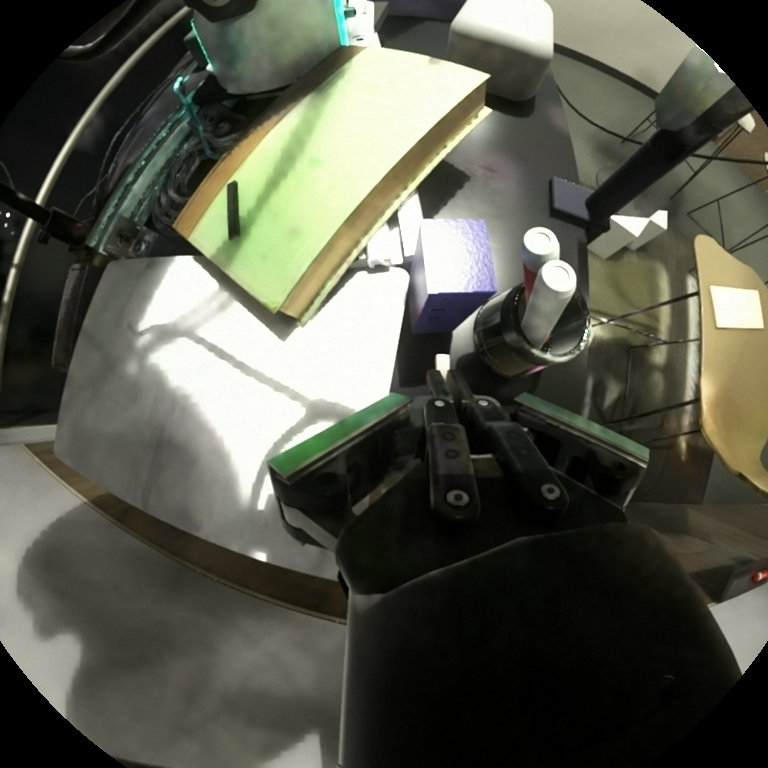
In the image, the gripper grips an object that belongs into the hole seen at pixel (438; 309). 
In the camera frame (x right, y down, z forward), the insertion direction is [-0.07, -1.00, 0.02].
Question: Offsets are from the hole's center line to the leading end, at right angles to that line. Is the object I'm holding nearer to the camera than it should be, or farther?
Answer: It's farther than it should be.
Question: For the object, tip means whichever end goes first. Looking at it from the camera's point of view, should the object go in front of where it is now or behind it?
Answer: front
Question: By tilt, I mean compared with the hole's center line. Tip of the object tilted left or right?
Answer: Right
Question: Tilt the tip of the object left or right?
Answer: Left
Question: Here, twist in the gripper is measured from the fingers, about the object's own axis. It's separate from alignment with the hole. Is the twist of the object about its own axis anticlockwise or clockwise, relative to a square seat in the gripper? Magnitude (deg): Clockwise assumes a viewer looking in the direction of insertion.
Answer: Can't tell exactly from this view: somewhere between 9 deg clockwise and 25 deg anticlockwise. I'd look again from closer, or from another side.
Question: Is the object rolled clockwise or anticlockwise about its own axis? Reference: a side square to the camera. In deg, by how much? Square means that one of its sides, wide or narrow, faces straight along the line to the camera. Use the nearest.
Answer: Unclear from this view: somewhere between 35 deg clockwise and 1 deg clockwise. A closer look or another angle would help.
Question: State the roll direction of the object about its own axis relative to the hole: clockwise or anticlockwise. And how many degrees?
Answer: Hard to tell from this view: probably between 21 deg clockwise and 13 deg anticlockwise. A closer look or another angle would help.
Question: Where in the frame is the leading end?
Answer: (442,354)
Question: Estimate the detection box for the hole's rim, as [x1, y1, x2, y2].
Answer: [430, 308, 447, 311]
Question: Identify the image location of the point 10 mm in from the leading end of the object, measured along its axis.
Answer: (442,373)
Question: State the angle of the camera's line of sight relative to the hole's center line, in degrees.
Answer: 76 deg
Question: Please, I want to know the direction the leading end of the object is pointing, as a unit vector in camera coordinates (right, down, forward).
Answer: [0.02, -1.00, 0.00]
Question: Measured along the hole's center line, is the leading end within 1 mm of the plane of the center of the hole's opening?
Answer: No
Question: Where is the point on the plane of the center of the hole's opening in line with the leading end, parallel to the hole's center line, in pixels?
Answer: (438,313)
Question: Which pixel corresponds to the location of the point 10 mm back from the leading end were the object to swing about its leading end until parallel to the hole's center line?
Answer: (444,373)
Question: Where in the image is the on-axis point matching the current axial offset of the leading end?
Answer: (442,353)
